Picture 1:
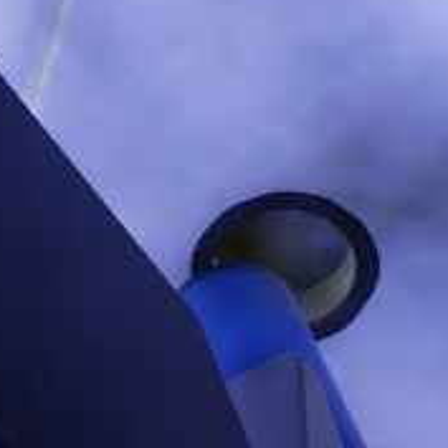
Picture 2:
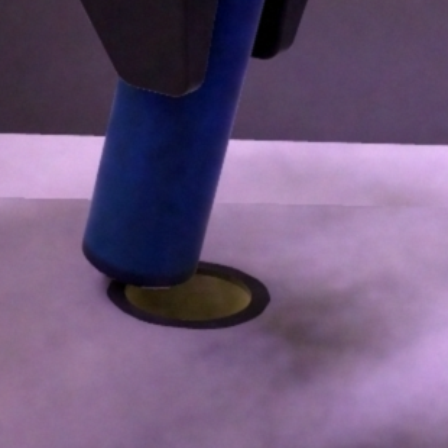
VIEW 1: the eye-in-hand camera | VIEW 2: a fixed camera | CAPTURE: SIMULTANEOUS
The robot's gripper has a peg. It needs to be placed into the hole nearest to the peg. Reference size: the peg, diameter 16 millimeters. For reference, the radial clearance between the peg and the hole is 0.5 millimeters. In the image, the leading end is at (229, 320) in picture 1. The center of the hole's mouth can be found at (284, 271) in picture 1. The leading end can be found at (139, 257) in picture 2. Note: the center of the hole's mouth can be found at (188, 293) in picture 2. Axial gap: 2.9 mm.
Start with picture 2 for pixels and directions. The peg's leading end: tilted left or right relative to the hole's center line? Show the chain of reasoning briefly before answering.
Leading end at (139, 257)
20 mm back along its center line: (169, 131)
If it were straight, that would be at (145, 120)
The difference has a component of 24.4 px right
At about 7.58 px/mm, that's 24.4 / 7.58 = 3.2 mm
Its rear end leans asin(3.2 / 20) = 9° that way, so its leading end points left
So: left

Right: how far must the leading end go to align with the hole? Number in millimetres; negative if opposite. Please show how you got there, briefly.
Leading end at (139, 257), hole at (188, 293)
Gap along the axis ≈ 2.9 mm
Pushed straight in, it lands at (138, 277)
Its miss has a component of 51.0 px left
Scale that way ≈ 7.38 px/mm
Offset = 51.0 / 7.38 = 6.9 mm
So: 6.9

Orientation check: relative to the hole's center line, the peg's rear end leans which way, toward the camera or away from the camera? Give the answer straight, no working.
toward

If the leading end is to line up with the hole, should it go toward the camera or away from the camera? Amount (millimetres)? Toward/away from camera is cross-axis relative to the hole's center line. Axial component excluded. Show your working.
Picture 2: leading end at (139, 257), hole at (188, 293)
Picture 1: leading end at (229, 320), hole at (284, 271)
Let g be the gap along the axis, d the offset away from picture 2's camera, and s the offset to the right in picture 2
s ≈ -6.9 mm
In picture 2 it looks 4.4 mm out along the axis: 0.91 g + 0.42 d = 4.4
In picture 1 it looks -6.9 mm across the axis (right is positive): -0.9 d + 0.44 s = -6.9
Solving: g = 2.9 mm, d = 4.3 mm
So: toward, 4.3 mm
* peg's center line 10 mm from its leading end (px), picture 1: (246, 362)
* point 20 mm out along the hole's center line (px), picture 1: (292, 372)
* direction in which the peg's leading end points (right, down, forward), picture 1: [-0.18, -0.43, 0.88]
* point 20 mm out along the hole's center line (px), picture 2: (195, 155)
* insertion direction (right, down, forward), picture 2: [-0.08, 0.92, 0.39]
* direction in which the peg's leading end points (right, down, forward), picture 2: [-0.25, 0.84, 0.48]
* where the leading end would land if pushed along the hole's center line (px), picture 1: (229, 306)

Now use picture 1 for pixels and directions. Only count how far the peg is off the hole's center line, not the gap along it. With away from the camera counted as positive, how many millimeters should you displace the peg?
-4.5 mm

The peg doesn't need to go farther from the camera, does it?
No, it doesn't.
